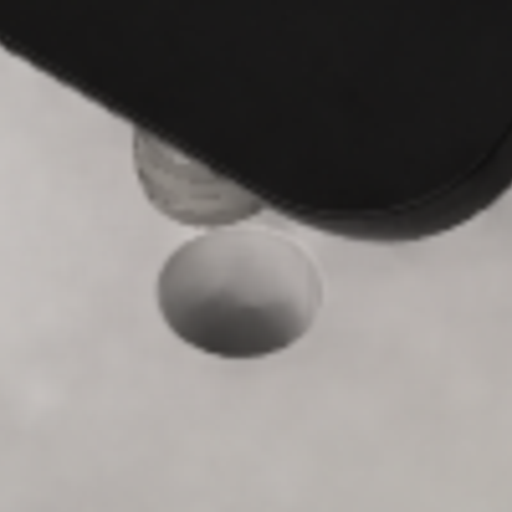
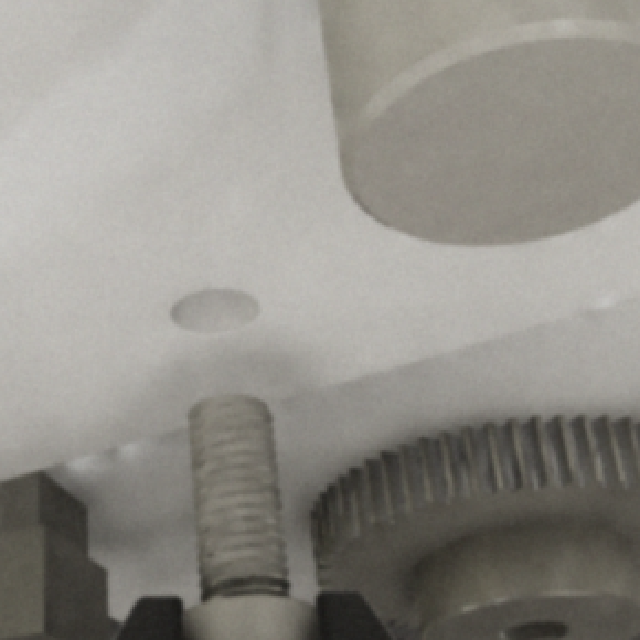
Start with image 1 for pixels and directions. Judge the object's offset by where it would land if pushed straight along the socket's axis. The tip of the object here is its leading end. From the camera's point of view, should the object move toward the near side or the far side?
Toward the far side.

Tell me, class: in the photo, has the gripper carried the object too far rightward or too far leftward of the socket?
It has carried it too far leftward.

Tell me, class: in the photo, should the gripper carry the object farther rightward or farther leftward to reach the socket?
It should carry it farther rightward.

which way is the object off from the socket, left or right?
left
